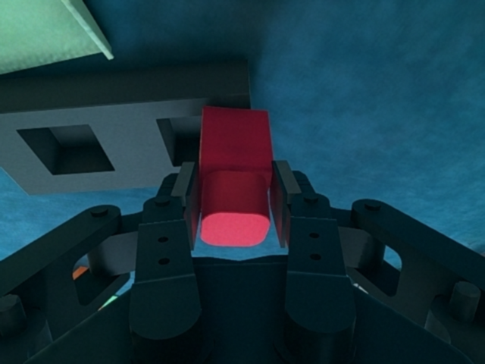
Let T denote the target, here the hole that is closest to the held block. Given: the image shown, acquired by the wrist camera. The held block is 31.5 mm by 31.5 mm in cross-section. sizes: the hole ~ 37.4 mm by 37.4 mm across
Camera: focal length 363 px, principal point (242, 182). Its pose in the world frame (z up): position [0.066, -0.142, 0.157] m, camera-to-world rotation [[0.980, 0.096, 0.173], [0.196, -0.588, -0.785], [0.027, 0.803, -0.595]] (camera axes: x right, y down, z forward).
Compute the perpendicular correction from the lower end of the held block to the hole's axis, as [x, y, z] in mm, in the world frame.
[-15.3, -11.4, 0.0]
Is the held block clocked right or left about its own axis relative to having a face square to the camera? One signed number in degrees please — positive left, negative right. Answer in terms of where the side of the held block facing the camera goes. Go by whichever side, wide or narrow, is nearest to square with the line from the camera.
-8
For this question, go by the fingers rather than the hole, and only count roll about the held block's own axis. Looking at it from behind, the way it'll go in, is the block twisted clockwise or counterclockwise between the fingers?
clockwise
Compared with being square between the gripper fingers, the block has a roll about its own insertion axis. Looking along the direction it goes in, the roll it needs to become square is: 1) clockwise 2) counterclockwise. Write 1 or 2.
2
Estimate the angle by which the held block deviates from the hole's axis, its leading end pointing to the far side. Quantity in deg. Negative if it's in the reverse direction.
1
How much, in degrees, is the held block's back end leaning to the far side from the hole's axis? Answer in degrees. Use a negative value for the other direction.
-1
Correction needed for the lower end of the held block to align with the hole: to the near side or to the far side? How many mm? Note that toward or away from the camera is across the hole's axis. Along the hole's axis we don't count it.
9.5 mm to the far side
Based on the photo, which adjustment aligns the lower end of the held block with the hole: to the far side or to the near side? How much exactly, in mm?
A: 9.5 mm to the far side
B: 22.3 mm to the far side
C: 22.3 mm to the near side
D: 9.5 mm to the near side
A
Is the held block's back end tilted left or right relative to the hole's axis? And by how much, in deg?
0°
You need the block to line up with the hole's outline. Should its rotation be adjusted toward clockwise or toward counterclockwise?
It should be adjusted toward counterclockwise.
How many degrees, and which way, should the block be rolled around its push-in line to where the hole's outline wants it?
13° counterclockwise.
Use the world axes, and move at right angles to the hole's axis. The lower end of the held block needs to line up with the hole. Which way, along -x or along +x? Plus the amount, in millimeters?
15.3 mm -x
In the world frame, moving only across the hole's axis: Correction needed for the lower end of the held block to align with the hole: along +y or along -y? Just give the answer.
-y
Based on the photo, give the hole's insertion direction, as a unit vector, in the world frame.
[0.00, 0.00, -1.00]
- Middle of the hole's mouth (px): (199, 142)
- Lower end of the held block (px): (232, 131)
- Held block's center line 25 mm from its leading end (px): (233, 169)
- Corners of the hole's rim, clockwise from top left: (155, 119), (231, 113), (238, 162), (173, 166)
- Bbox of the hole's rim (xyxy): [155, 113, 238, 166]
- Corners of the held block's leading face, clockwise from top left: (203, 104), (268, 110), (257, 153), (199, 149)
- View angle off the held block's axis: 45°
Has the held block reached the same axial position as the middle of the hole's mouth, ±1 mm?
Yes
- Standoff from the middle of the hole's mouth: 0.3 mm
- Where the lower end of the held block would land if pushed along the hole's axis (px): (232, 130)
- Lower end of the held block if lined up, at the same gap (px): (199, 142)
